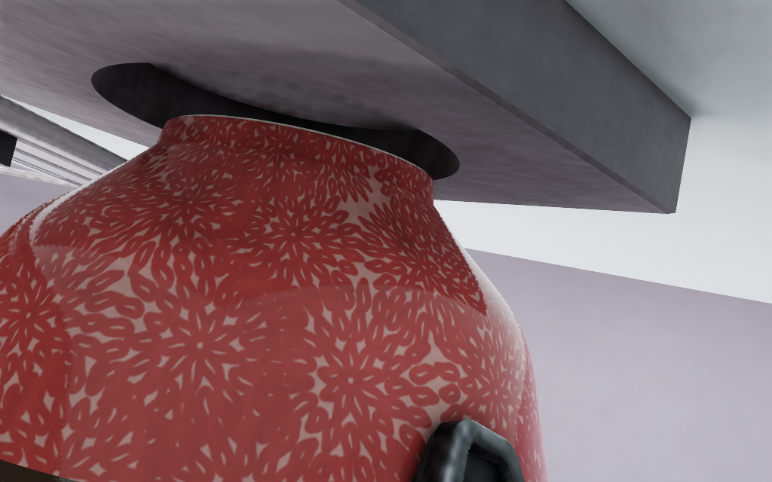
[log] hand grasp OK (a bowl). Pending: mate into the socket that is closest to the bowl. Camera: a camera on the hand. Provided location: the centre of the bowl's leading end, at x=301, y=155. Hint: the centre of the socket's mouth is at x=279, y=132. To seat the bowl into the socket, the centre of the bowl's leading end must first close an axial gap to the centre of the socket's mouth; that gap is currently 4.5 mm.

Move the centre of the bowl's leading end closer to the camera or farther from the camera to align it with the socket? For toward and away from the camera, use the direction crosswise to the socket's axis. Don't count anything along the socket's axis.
Farther
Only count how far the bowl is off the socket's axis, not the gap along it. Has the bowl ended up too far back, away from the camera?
No
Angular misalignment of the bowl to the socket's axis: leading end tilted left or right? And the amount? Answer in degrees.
Left, 1°
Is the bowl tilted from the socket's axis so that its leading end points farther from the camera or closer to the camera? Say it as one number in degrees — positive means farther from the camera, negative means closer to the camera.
-1
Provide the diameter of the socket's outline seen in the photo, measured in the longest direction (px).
377 px
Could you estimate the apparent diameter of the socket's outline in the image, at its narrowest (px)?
81 px
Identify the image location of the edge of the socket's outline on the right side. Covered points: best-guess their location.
x=454, y=173
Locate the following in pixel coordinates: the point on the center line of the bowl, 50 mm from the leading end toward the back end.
x=248, y=410
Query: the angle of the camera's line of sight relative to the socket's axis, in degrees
78°
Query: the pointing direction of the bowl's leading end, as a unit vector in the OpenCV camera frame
[0.19, -0.98, 0.10]
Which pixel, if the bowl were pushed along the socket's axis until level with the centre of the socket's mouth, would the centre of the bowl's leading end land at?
x=306, y=133
